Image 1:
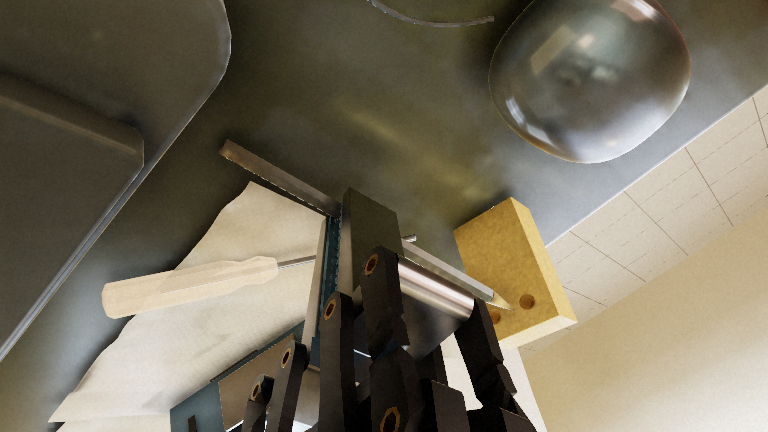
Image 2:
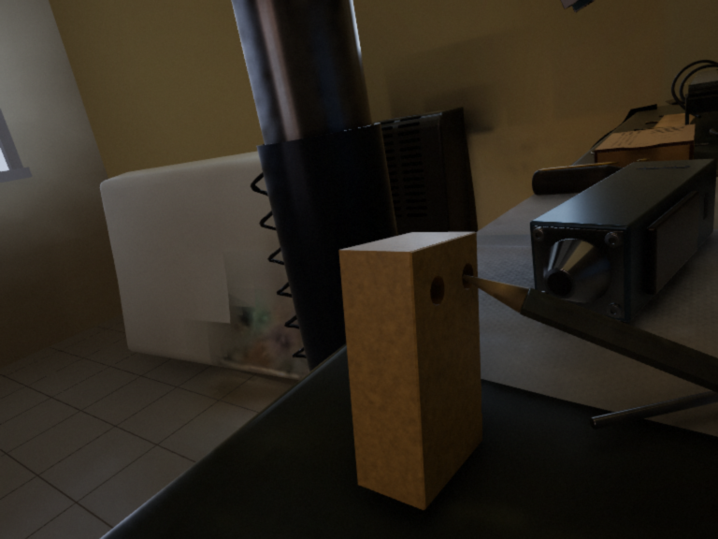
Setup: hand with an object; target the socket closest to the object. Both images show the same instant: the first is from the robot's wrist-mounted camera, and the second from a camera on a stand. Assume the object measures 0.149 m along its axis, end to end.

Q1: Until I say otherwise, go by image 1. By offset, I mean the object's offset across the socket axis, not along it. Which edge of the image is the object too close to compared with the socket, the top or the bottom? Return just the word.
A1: bottom
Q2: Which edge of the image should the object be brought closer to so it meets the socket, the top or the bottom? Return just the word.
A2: top
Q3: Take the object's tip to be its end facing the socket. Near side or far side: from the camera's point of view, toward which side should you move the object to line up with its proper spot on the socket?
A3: Near side
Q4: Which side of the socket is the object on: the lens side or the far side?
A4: the far side
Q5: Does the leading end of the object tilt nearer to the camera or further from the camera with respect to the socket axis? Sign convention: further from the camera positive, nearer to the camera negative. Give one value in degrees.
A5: -23
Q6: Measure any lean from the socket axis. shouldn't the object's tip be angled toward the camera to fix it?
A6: no
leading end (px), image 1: [514, 310]
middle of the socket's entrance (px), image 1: [527, 301]
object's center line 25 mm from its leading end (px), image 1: [474, 288]
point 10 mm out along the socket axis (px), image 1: [517, 297]
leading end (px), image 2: [463, 276]
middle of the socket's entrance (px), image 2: [437, 290]
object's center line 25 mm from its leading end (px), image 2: [560, 314]
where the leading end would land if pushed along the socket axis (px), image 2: [447, 275]
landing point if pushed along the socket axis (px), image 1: [518, 311]
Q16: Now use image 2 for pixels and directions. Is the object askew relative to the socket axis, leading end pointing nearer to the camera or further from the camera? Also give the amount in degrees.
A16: 17 degrees nearer
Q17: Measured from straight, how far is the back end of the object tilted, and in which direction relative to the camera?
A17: 17°, away from the camera
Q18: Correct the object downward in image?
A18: Yes
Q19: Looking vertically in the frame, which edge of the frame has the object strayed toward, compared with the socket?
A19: The top edge
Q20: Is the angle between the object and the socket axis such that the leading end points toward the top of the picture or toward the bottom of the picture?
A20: up
